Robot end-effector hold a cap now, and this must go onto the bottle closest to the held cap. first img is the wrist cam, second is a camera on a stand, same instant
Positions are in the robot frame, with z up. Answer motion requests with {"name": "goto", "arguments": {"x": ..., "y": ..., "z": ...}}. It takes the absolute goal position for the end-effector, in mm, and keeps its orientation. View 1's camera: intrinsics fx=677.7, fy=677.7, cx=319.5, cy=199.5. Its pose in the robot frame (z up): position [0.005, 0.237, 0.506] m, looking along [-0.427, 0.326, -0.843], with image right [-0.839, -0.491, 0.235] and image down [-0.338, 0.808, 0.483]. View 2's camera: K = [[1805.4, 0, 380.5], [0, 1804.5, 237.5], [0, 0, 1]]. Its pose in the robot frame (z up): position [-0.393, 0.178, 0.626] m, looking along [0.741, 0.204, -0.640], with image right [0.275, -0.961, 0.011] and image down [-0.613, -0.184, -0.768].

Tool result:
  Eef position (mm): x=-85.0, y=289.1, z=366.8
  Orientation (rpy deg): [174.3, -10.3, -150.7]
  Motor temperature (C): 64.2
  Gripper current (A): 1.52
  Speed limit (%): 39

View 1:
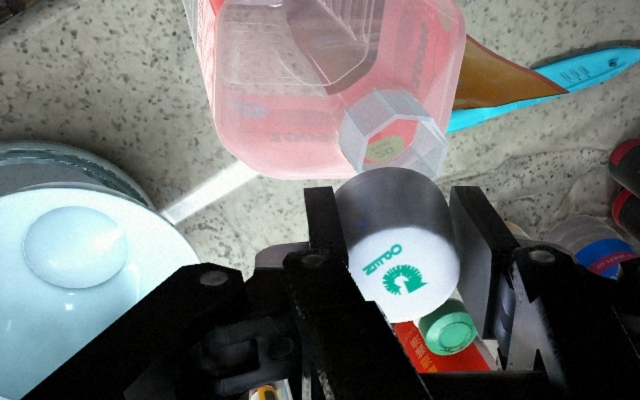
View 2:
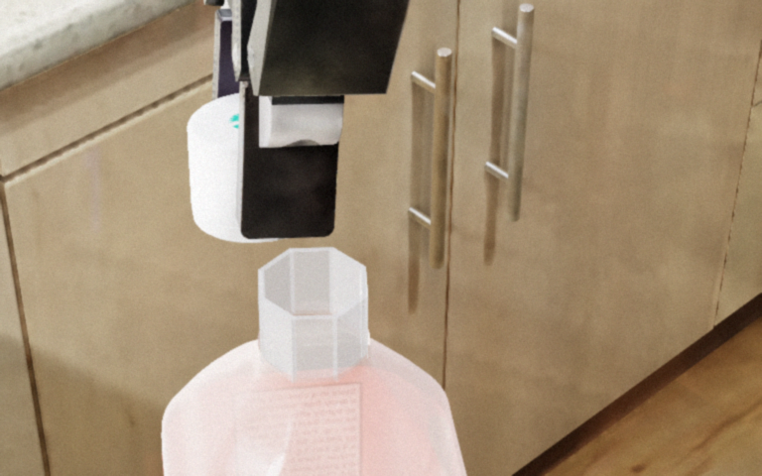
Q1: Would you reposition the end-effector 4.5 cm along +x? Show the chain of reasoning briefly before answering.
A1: Now at x=-85.0, y=289.1, z=366.8
Move by x=45.0, y=0.0, z=0.0
x: -85.0 + 45.0 = -40.0
y: 289.1 + 0.0 = 289.1
z: 366.8 + 0.0 = 366.8
So: {"name": "goto", "arguments": {"x": -40.0, "y": 289.1, "z": 366.8}}

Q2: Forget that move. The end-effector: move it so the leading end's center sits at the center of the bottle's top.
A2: {"name": "goto", "arguments": {"x": -89.0, "y": 276.1, "z": 350.4}}
